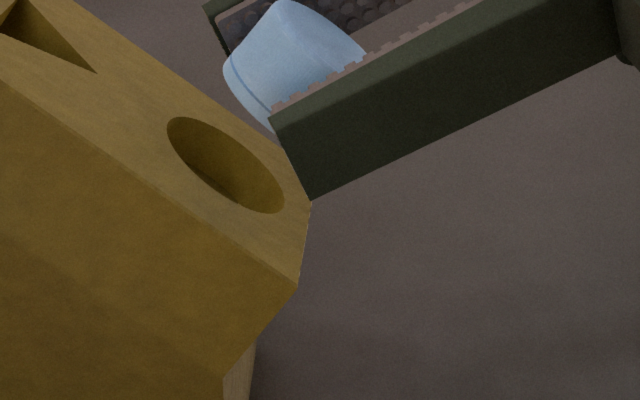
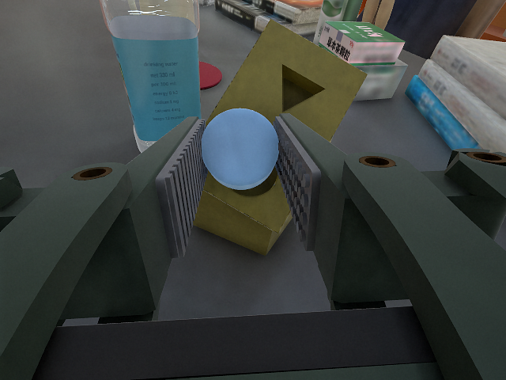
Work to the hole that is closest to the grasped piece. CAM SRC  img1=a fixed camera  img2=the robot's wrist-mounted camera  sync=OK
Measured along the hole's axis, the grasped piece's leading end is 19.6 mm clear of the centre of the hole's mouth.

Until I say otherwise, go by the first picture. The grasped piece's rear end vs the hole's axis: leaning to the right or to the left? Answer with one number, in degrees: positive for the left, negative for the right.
-1.4
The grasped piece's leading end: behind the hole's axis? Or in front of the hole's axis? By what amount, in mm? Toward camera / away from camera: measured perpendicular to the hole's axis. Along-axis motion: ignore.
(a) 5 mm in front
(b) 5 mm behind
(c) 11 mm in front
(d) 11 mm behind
a
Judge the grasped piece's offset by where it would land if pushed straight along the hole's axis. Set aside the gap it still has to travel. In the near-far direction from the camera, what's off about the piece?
It's too near the camera.
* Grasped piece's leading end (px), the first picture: (280, 109)
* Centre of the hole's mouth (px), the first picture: (226, 164)
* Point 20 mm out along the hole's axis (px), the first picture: (278, 97)
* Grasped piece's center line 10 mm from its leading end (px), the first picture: (308, 75)
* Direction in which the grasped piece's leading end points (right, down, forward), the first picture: [-0.61, 0.71, 0.34]
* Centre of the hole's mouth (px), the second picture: (250, 166)
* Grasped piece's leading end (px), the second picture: (240, 155)
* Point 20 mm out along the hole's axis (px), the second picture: (251, 158)
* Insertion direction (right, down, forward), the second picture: [-0.04, 0.10, 0.99]
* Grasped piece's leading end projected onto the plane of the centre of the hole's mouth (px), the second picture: (241, 163)
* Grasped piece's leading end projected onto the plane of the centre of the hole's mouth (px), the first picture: (228, 175)
